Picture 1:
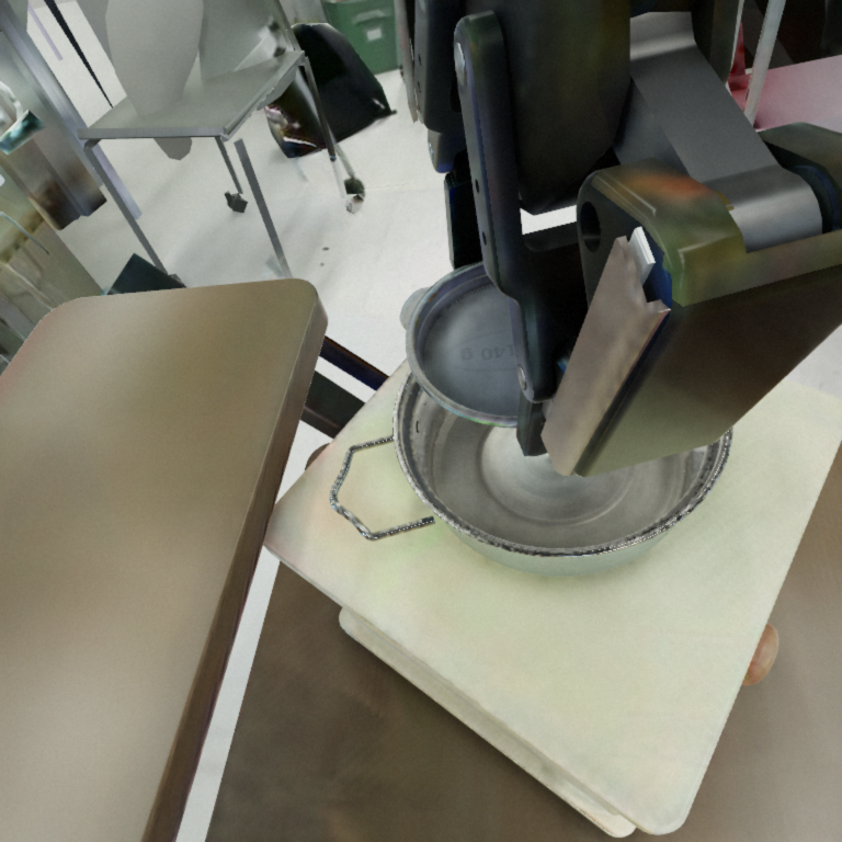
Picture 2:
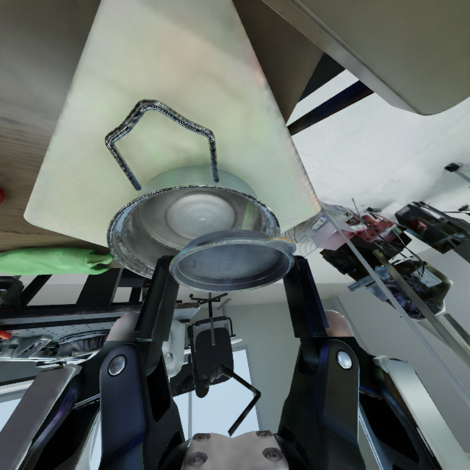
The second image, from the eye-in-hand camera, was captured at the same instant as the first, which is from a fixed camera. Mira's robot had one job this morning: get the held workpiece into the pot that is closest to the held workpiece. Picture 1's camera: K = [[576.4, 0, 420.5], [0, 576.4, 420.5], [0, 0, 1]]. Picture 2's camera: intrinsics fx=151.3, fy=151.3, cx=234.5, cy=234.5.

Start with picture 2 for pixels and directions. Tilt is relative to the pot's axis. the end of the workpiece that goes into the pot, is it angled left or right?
right
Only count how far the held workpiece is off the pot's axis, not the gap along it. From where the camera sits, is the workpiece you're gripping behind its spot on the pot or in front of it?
In front
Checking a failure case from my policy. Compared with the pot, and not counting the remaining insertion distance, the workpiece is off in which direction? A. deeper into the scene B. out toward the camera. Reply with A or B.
B
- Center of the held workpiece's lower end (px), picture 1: (515, 348)
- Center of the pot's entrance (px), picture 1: (551, 403)
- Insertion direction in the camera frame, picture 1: [0.19, 0.60, 0.78]
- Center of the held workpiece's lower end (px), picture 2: (232, 260)
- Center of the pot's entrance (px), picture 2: (204, 253)
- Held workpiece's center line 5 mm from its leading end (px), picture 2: (232, 268)
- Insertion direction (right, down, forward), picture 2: [-0.16, -0.78, 0.61]
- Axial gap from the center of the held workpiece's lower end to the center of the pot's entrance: 10.5 mm
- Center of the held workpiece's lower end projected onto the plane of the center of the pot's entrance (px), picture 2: (229, 245)
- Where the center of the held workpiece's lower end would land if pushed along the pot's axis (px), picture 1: (517, 371)
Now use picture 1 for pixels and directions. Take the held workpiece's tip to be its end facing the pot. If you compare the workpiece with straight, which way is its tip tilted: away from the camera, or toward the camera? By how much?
Away from the camera, 4.1 degrees
